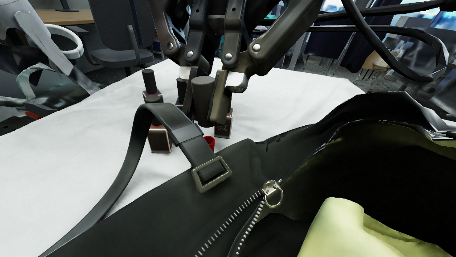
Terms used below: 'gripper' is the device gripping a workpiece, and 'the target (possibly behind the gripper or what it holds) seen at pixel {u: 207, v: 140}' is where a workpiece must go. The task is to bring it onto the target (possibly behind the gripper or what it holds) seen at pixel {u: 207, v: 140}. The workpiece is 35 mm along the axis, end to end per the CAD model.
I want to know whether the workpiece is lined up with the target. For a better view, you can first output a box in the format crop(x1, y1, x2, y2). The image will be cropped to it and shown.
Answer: crop(160, 60, 260, 160)
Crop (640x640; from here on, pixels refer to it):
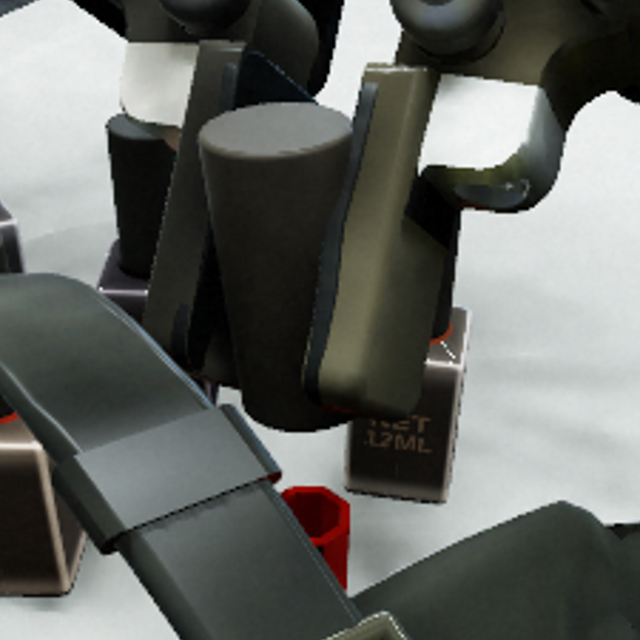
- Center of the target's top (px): (306, 514)
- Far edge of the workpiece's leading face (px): (310, 361)
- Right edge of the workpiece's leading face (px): (375, 390)
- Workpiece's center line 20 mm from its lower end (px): (291, 252)
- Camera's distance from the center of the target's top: 14.7 cm
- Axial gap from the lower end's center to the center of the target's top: 0.021 m
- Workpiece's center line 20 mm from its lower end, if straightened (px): (311, 256)

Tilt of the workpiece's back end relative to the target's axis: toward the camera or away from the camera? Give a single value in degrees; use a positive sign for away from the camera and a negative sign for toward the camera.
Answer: 3

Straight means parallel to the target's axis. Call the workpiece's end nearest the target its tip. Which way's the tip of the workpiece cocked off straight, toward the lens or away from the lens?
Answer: Toward

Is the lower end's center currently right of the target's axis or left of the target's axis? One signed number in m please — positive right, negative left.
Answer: 0.000
